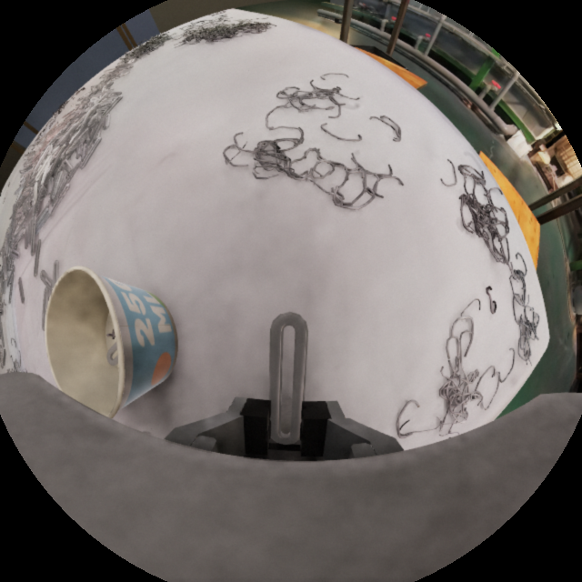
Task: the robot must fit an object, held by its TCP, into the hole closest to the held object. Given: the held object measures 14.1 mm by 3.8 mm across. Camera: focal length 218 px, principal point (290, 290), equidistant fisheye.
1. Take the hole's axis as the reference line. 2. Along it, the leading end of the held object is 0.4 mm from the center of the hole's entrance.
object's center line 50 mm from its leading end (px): (289, 338)
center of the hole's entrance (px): (284, 447)
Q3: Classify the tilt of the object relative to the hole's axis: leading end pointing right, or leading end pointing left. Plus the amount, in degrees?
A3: 0°
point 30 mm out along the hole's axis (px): (287, 386)
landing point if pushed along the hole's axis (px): (285, 443)
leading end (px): (285, 443)
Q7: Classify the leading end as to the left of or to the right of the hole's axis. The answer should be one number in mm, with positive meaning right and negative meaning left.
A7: 0.2
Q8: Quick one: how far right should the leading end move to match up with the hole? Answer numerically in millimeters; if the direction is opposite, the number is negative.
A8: -0.2
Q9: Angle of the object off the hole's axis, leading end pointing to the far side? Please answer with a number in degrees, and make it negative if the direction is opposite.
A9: 6
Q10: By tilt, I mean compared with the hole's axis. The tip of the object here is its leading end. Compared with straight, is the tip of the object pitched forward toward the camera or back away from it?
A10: The tip is pitched back away from the camera.
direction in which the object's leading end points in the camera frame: [-0.04, 1.00, 0.01]
